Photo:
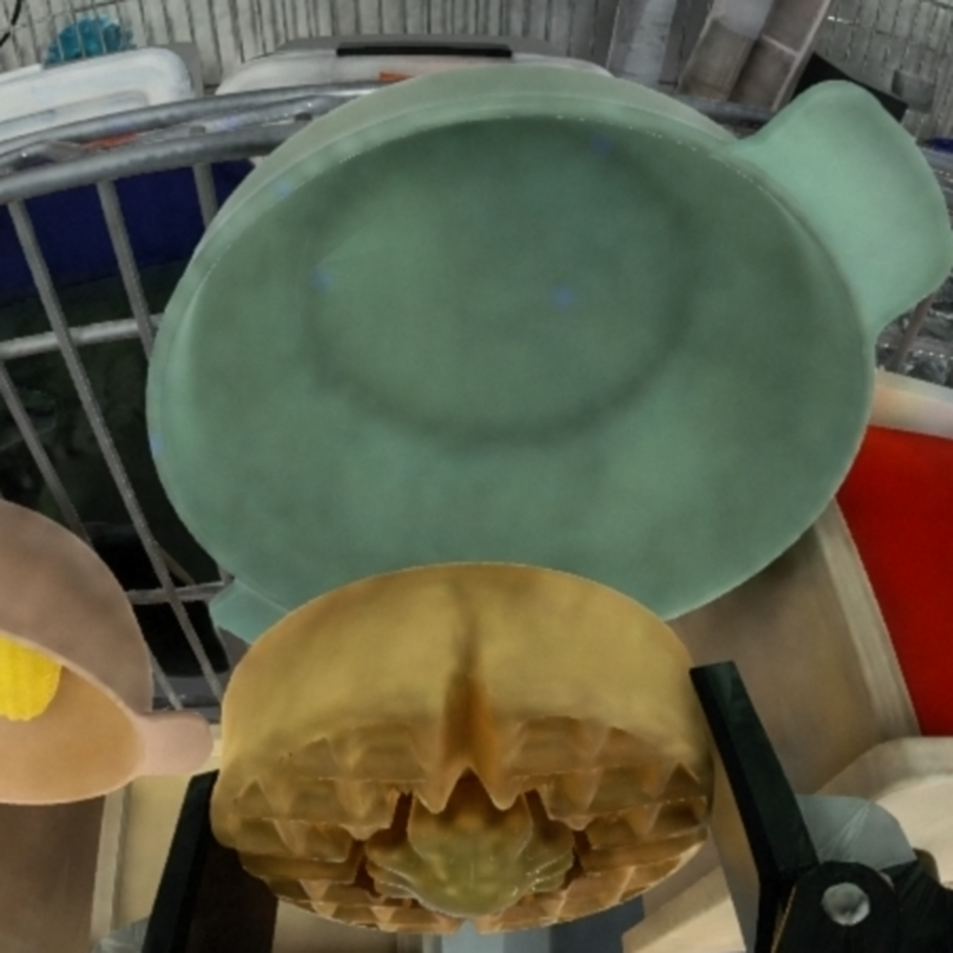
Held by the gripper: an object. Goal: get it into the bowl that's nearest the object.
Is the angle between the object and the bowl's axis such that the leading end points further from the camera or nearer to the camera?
Further

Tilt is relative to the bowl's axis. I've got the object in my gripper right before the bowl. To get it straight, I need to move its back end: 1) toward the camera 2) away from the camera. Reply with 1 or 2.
2

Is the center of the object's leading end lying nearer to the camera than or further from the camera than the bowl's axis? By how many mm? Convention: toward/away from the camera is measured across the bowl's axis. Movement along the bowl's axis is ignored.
Further, 20 mm

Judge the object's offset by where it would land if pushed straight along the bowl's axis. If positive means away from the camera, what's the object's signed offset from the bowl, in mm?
+20 mm

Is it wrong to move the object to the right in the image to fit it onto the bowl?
No

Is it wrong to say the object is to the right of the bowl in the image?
Yes
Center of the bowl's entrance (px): (520, 457)
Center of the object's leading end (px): (462, 725)
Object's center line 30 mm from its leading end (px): (471, 904)
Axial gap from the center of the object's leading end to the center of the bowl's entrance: 37 mm
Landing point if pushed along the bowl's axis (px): (450, 542)
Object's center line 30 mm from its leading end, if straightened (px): (474, 914)
